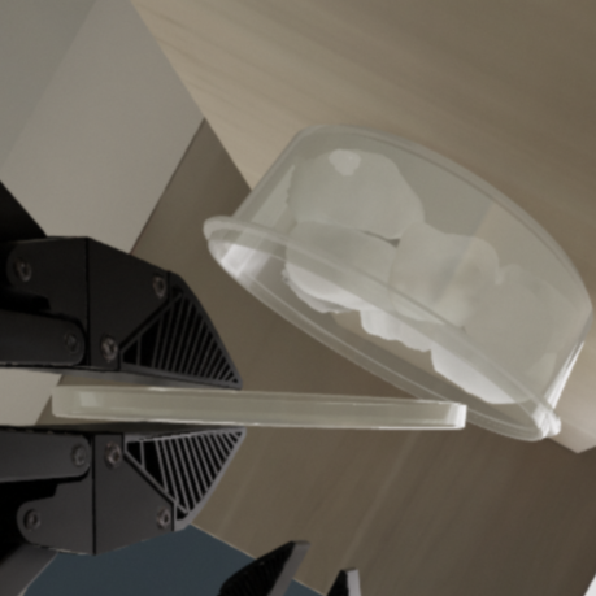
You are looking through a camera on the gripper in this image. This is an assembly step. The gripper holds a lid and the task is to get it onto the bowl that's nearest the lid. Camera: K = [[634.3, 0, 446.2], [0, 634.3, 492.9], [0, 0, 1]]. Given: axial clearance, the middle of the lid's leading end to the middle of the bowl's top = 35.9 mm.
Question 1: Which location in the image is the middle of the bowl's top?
(381, 353)

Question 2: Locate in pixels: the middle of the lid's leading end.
(275, 397)

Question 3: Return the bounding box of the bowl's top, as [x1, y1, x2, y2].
[207, 238, 545, 441]

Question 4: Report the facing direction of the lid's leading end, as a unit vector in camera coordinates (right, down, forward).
[0.04, -0.99, -0.12]

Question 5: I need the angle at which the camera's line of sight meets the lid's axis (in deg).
89°

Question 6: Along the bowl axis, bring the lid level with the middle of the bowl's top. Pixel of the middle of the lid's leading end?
(317, 319)

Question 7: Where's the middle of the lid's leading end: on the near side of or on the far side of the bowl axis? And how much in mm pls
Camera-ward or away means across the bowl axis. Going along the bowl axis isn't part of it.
Unclear from this view: somewhere between 6.0 mm to the far side and 20.0 mm to the far side. I'd look again from closer, or from another side.

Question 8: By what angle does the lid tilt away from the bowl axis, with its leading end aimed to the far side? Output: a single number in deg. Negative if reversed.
-1

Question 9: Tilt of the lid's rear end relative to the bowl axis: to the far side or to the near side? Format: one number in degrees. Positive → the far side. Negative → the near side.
1

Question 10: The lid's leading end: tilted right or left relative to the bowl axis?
Left

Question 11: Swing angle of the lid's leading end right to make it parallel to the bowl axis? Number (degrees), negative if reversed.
27
